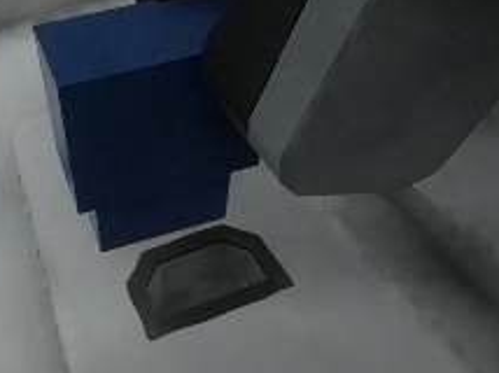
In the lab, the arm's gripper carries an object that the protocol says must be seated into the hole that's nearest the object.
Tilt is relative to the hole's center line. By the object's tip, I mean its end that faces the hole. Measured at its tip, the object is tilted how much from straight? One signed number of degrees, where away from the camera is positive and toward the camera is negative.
-2°
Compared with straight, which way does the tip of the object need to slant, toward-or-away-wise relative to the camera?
Away from the camera
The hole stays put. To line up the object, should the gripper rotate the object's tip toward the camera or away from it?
Rotate the tip 2° away from the camera.
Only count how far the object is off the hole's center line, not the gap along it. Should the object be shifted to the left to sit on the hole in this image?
No
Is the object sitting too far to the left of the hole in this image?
Yes
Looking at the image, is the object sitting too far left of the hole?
Yes
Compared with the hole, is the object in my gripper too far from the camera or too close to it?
It's too close to the camera.
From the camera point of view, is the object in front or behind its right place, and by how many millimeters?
In front, 1.8 mm
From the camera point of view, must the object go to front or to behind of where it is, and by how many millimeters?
To behind, 1.8 mm
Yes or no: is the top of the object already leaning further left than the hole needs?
no
